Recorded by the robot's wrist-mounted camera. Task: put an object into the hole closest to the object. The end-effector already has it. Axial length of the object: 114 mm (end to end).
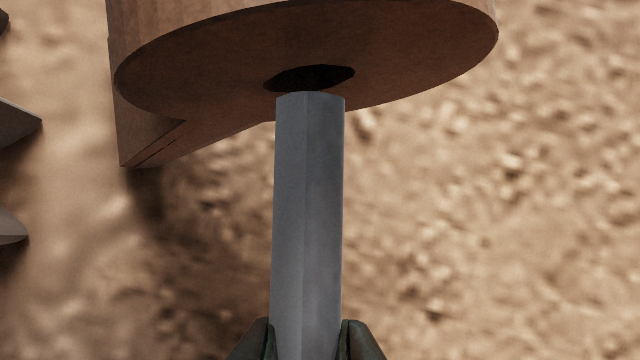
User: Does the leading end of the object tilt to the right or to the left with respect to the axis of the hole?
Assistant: right
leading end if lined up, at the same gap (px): (311, 95)
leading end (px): (310, 100)
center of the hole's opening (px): (308, 79)
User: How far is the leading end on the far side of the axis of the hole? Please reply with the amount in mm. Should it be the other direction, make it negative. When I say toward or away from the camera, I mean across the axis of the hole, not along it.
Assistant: 3.3
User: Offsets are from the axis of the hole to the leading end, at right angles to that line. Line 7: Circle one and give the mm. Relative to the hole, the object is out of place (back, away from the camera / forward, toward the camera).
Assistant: Back, away from the camera, 3.3 mm
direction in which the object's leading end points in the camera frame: [0.02, -0.99, 0.11]
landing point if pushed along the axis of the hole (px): (308, 85)
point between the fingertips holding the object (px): (304, 349)
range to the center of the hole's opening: 9.7 cm
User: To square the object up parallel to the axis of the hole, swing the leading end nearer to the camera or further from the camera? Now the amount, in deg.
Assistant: 0.8° nearer
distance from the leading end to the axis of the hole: 3.4 mm
